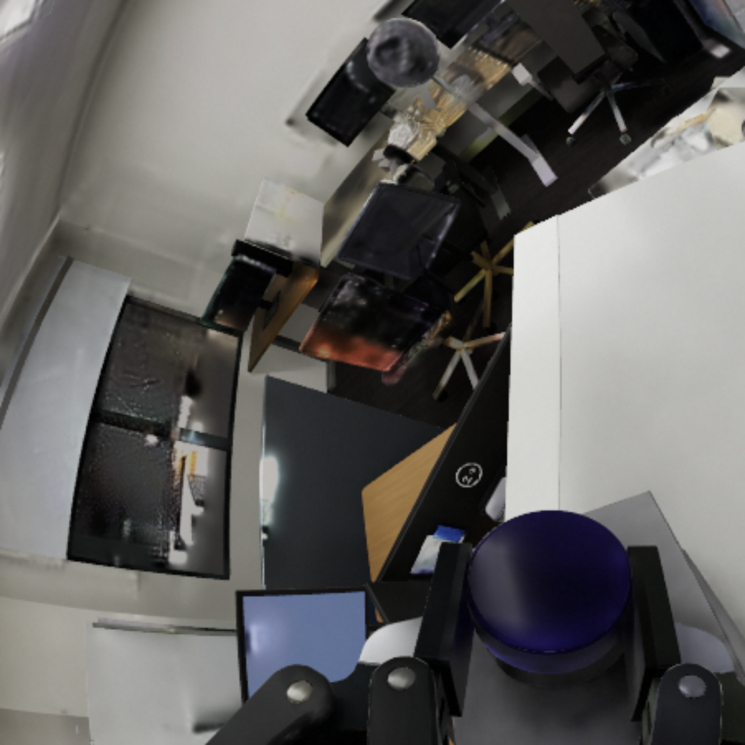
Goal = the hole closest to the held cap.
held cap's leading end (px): [549, 602]
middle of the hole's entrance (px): [558, 617]
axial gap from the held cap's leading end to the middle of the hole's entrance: 8.9 mm
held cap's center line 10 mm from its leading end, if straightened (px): [541, 582]
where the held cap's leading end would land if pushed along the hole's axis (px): [555, 618]

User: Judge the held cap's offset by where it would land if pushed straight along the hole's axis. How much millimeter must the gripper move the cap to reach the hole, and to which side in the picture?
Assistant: 0.8 mm to the right

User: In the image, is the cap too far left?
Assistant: Yes

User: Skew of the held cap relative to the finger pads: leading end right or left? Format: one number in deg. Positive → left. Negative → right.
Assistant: 0

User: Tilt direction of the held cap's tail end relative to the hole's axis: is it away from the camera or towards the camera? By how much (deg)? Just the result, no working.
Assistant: 9° towards

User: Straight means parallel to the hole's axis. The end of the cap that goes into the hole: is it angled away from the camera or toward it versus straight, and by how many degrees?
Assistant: Away from the camera, 9°

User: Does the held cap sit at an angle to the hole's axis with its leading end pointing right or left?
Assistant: left

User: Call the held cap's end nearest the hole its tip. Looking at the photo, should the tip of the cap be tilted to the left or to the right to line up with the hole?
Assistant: To the right.
